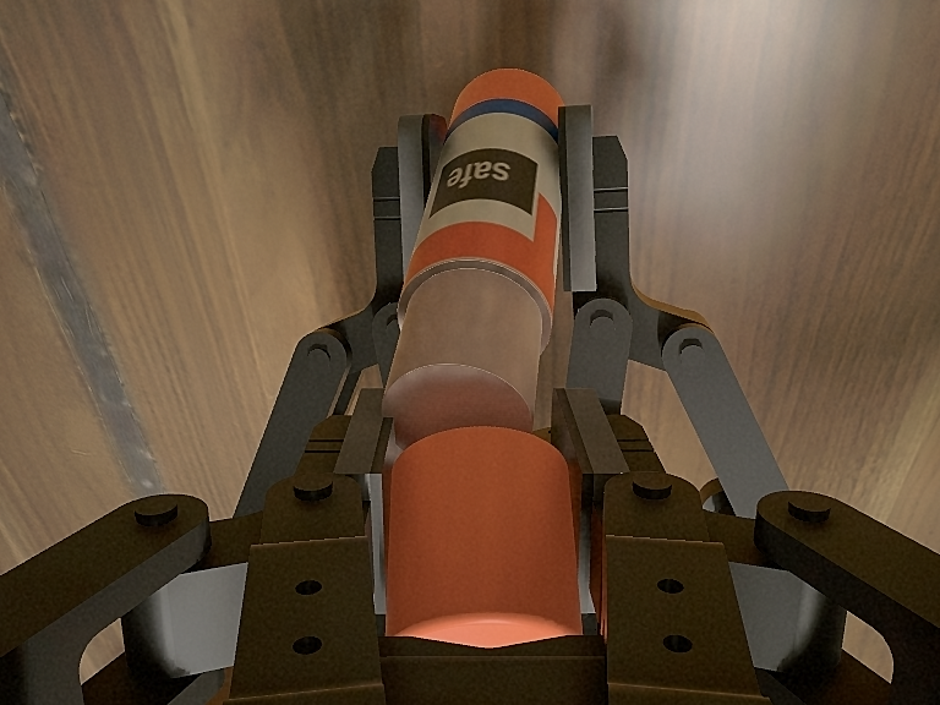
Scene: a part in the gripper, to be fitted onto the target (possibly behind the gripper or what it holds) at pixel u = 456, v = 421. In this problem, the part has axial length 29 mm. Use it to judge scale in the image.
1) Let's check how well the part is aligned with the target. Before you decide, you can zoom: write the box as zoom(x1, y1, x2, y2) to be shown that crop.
zoom(250, 250, 700, 700)
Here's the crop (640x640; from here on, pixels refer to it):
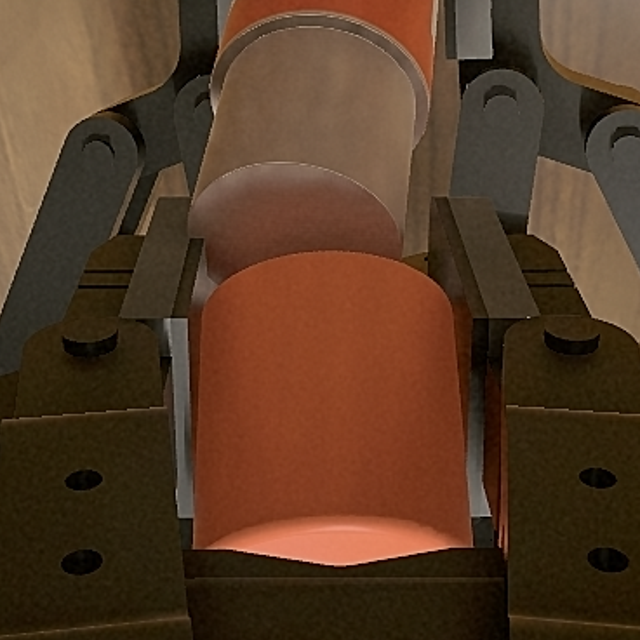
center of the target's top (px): [293, 244]
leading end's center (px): [327, 322]
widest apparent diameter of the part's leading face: 250 px
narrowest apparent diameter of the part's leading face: 132 px
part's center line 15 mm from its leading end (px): [330, 450]
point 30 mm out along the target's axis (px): [251, 477]
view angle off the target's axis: 47°
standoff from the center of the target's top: 0.65 cm
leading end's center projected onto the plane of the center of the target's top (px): [333, 277]
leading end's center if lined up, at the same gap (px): [285, 287]
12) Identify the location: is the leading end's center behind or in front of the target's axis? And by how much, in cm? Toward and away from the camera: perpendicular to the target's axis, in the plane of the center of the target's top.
0.44 cm behind
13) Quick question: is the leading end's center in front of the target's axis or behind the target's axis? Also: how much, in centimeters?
0.44 cm behind
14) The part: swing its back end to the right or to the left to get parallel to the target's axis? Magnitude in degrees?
8° left
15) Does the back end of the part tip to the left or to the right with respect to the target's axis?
right
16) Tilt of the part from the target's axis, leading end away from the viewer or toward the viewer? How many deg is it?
8° toward
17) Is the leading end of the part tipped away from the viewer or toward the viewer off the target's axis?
toward
